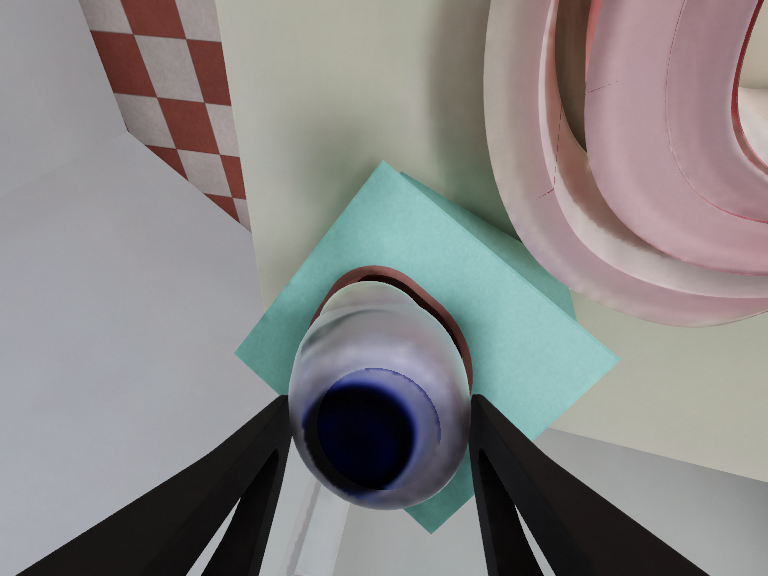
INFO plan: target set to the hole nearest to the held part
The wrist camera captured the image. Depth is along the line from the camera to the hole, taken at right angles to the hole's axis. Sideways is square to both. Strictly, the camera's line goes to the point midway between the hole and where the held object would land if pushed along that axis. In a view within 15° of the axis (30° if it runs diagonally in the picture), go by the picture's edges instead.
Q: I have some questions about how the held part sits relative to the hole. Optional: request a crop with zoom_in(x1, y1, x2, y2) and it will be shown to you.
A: zoom_in(210, 200, 490, 480)
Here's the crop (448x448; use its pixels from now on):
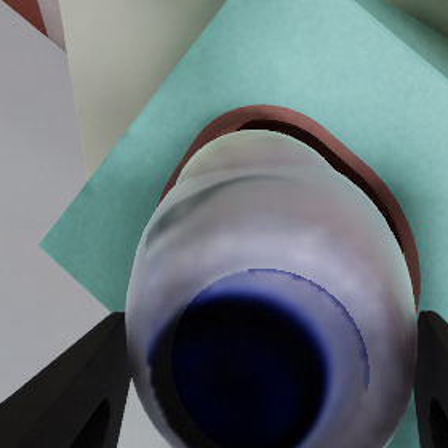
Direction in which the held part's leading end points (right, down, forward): [0.01, -0.11, 0.99]
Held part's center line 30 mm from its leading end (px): (272, 330)
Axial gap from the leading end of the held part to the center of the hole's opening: 12.7 mm
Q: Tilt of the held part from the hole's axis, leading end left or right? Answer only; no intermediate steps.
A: Left
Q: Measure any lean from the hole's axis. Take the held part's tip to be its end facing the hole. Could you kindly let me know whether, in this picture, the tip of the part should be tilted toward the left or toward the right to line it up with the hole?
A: The tip should be tilted toward the right.
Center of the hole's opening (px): (282, 256)
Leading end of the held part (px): (275, 274)
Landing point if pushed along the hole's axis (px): (284, 257)
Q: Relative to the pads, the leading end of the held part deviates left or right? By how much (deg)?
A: Left, 1°
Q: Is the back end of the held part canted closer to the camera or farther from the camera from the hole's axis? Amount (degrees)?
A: Closer, 5°
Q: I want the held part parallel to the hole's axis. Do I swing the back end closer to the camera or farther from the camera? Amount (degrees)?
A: Farther, 5°
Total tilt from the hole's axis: 10°
